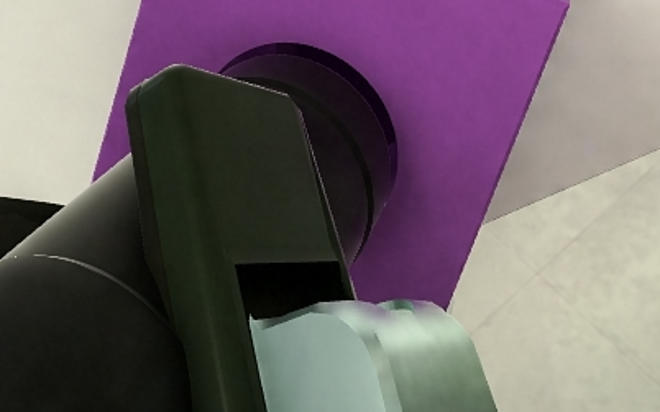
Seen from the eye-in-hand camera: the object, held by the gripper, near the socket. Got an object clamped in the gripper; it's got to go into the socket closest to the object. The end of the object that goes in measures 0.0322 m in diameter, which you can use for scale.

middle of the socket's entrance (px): x=294, y=145
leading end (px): x=293, y=149
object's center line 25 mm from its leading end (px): x=224, y=234
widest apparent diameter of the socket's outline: 215 px
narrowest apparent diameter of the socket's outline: 186 px
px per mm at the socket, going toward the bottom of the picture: 6.1
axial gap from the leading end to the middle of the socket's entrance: 1.0 mm
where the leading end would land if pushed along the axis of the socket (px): x=295, y=146
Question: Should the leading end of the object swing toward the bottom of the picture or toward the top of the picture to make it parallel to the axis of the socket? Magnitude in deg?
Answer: down, 2°
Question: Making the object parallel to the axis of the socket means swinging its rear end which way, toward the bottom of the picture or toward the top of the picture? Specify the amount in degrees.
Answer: up, 2°
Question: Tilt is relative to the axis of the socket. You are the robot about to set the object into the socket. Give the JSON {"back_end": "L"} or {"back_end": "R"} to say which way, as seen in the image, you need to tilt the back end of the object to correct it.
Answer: {"back_end": "R"}
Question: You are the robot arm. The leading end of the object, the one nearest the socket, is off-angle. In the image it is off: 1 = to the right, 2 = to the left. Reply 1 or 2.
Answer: 1
